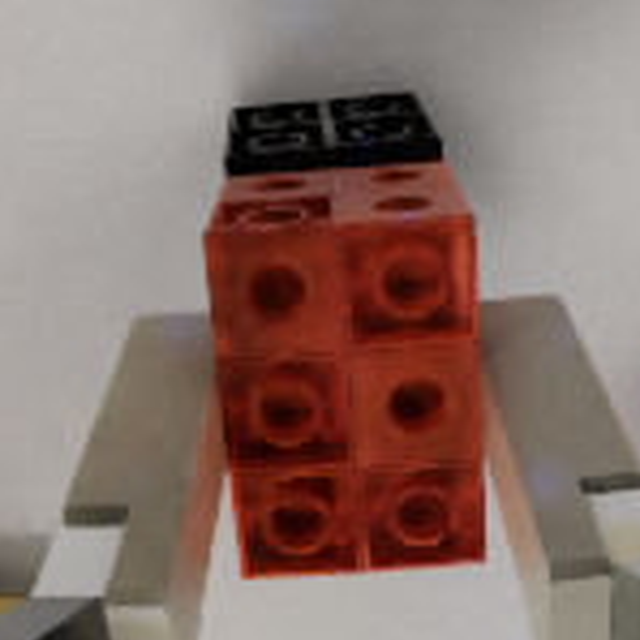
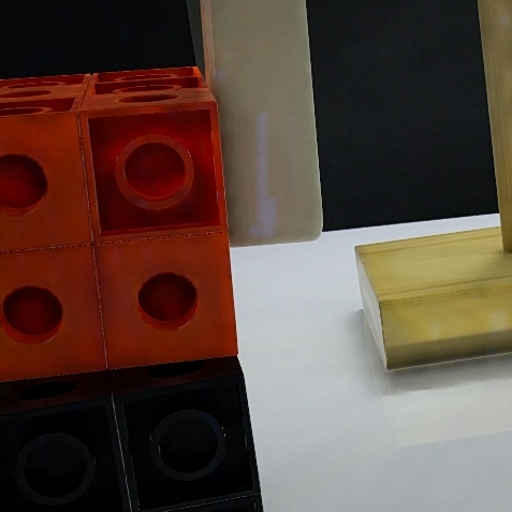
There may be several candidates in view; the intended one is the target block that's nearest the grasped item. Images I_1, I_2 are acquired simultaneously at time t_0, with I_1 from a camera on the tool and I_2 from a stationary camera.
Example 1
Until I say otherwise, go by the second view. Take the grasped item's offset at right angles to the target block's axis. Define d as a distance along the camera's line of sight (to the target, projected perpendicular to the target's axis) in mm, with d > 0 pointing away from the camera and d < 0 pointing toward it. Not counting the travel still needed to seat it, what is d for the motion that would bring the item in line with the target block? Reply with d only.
-3.2

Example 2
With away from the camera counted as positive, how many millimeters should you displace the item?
-3.2 mm

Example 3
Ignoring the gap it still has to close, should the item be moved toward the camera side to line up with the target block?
Yes

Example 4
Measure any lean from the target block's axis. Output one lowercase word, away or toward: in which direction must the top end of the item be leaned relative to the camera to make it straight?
away

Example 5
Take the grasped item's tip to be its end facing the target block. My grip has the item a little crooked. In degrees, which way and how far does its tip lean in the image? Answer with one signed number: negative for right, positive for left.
3°
